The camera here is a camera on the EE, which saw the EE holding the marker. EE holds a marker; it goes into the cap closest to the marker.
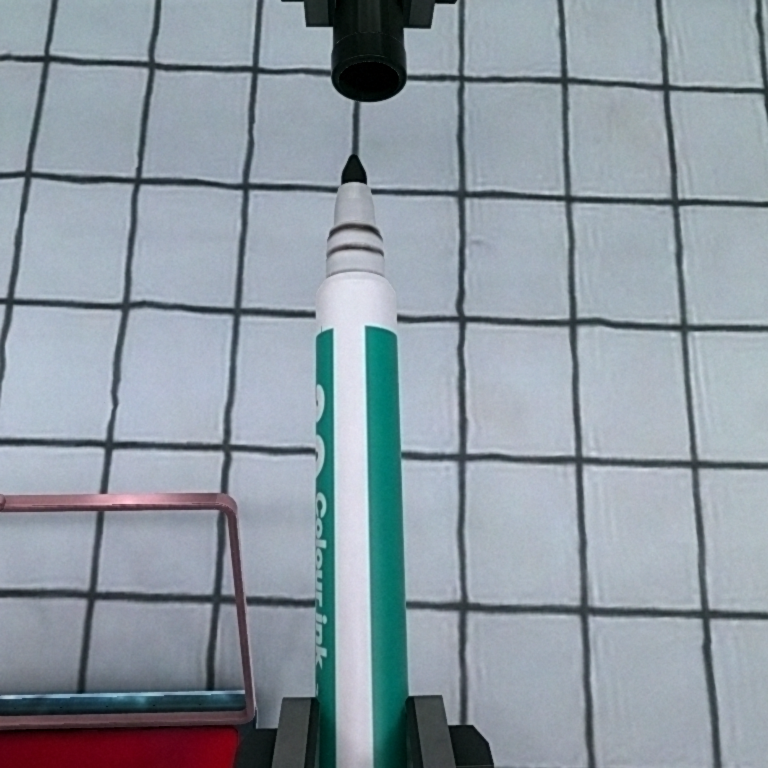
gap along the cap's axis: 15.7 mm

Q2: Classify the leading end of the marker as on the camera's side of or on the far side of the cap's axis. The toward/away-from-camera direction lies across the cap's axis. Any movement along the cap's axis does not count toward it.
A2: far side

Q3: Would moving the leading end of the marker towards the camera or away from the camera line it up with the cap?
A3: towards

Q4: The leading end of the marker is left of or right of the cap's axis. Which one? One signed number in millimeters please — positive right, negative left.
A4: -3.5
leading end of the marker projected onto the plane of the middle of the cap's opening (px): [353, 91]
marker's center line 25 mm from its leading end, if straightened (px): [354, 264]
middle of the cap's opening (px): [369, 81]

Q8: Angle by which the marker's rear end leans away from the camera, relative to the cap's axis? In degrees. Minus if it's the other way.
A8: 1

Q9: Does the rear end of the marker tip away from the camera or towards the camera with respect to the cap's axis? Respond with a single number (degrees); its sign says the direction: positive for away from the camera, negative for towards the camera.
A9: 1
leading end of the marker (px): [353, 155]

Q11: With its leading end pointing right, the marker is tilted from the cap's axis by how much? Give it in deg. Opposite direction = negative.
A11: 0
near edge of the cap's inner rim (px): [369, 61]
